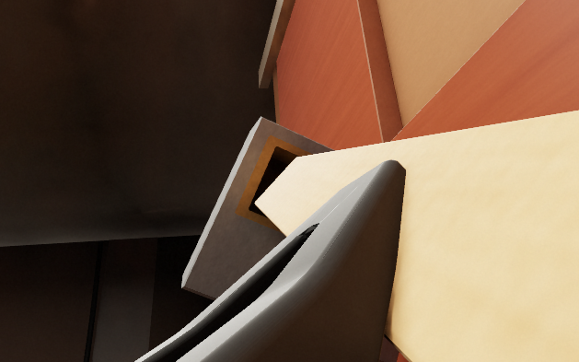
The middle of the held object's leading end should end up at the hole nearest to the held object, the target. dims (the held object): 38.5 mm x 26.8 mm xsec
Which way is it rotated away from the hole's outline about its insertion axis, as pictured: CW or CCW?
CW
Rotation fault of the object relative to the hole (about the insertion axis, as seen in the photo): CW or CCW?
CW
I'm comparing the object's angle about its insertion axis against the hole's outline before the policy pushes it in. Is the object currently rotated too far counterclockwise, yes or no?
No.
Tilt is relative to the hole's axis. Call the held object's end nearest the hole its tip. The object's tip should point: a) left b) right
a
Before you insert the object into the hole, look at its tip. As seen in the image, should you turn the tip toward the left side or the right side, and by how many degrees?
The left side, 3 degrees
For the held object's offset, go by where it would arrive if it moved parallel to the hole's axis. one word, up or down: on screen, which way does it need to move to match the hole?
up
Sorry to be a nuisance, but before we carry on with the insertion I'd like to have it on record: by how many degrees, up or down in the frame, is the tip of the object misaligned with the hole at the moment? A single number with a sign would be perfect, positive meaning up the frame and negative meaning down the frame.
+5°
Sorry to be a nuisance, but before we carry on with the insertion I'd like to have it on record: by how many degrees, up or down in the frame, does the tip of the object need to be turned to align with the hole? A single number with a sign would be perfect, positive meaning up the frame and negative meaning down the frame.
-5°
